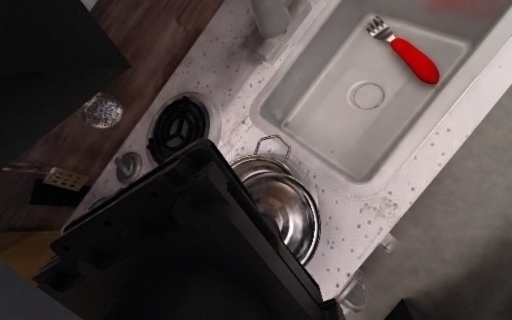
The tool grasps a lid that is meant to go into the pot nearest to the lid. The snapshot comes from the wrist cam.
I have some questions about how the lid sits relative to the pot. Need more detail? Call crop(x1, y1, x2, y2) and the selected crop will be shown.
crop(150, 80, 390, 320)
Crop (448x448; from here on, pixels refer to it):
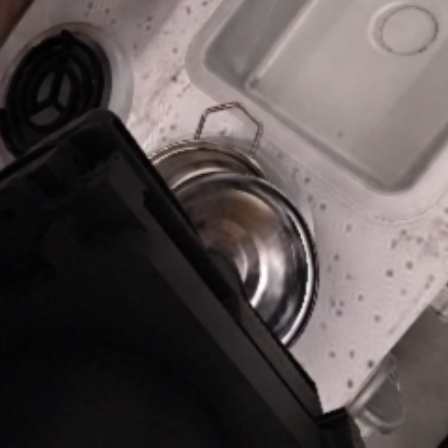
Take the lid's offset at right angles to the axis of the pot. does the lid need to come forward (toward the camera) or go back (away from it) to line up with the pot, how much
back, 21 mm
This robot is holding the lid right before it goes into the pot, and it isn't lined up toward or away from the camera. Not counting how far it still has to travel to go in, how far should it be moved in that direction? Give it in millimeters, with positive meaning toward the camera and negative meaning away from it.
-21 mm
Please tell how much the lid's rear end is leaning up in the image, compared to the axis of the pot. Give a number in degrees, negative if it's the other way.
+1
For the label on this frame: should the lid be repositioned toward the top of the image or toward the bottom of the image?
Top
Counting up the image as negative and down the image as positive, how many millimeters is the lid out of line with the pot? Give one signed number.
+15 mm
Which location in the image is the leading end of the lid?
(218,266)
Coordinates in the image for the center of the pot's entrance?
(188,232)
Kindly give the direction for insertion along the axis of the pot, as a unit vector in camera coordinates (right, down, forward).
[0.41, 0.24, 0.88]
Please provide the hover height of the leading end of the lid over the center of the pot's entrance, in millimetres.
8 mm
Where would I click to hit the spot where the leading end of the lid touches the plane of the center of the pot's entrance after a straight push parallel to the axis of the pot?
(225,266)
